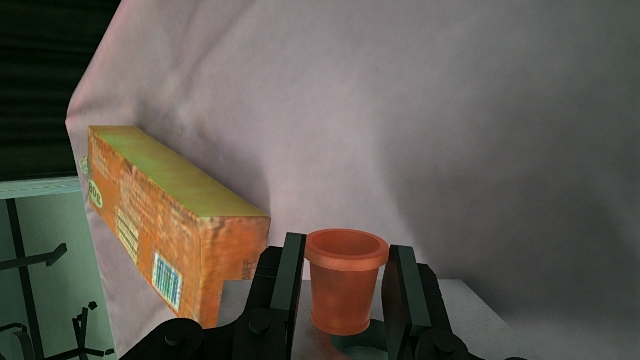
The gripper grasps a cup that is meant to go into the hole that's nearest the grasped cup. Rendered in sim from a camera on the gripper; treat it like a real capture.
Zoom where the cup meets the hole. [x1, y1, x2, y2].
[210, 120, 450, 360]
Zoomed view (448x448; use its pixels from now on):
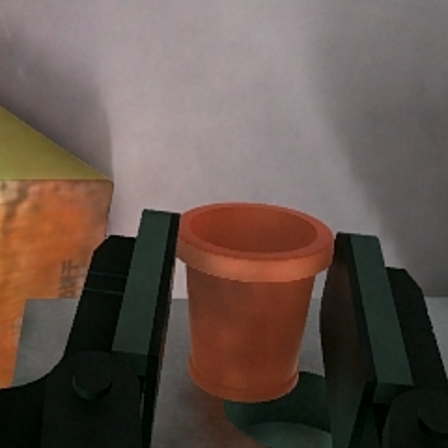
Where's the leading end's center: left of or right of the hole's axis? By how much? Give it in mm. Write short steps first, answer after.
Leading end at (243, 372), hole at (296, 407)
Gap along the axis ≈ 1.9 mm
Pushed straight in, it lands at (242, 381)
Its miss has a component of 56.6 px left
Scale that way ≈ 5.35 px/mm
Offset = 56.6 / 5.35 = 10.6 mm
=> 10.6 mm left
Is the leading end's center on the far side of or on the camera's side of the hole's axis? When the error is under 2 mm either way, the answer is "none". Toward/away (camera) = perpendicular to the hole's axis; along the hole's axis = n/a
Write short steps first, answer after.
Leading end at (243, 372), hole at (296, 407)
Gap along the axis ≈ 1.9 mm
Pushed straight in, it lands at (242, 381)
Its miss has a component of 19.4 px away from the camera
Scale that way ≈ 2.85 px/mm
Offset = 19.4 / 2.85 = 6.8 mm
=> Far side
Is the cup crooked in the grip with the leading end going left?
No
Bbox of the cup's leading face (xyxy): [188, 345, 298, 404]
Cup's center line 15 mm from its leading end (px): (248, 300)
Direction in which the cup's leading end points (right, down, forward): [-0.05, 0.97, 0.22]
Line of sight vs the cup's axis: 60 deg
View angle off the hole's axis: 59 deg
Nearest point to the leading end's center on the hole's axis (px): (297, 398)
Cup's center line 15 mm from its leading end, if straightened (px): (248, 300)
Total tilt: 1 deg
